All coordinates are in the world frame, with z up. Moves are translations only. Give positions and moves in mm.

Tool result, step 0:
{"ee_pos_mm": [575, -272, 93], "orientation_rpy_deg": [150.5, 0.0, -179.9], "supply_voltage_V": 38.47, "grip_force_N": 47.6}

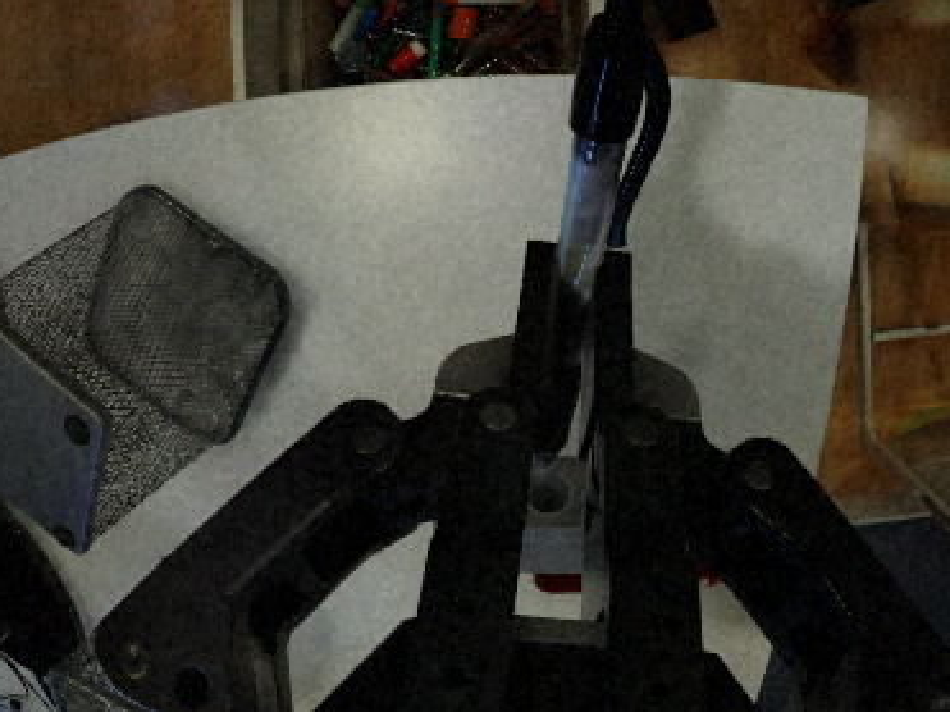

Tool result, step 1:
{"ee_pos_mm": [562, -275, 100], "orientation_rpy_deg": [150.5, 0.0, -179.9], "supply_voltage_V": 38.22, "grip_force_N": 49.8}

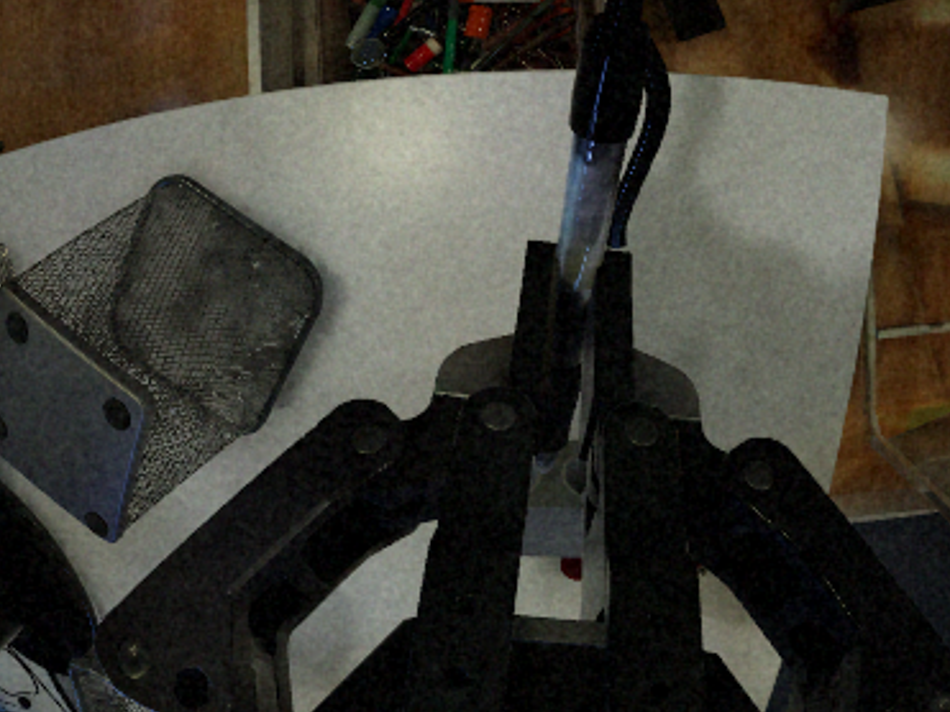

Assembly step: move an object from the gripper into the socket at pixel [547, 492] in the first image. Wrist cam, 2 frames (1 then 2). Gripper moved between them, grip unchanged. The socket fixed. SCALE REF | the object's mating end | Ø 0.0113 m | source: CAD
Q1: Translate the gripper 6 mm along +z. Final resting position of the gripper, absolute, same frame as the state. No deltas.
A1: [562, -275, 106]
